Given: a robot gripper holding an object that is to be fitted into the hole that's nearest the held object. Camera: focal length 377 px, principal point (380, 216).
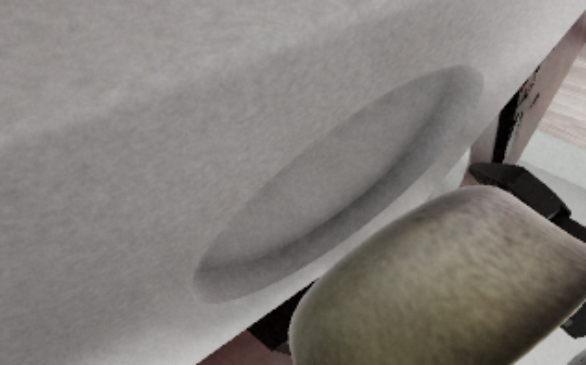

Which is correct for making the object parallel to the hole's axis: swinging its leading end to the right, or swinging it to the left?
Left

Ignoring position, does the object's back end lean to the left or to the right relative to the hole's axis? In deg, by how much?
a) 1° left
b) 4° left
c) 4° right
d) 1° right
b

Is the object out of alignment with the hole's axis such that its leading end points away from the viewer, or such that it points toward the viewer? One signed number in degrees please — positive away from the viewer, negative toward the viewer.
1

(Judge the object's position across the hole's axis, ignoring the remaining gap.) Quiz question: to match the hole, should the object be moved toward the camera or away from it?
Toward it

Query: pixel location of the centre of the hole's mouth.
(352, 199)

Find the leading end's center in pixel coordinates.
(381, 239)

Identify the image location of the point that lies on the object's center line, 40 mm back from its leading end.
(449, 339)

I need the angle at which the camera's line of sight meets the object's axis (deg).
83°

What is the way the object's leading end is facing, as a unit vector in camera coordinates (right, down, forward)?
[-0.56, -0.81, 0.18]

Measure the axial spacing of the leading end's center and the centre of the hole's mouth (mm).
9 mm

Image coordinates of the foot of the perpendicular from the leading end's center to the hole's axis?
(374, 226)

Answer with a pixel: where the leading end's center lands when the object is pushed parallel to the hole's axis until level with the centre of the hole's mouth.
(364, 218)

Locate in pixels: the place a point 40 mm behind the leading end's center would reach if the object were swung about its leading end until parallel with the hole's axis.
(456, 334)
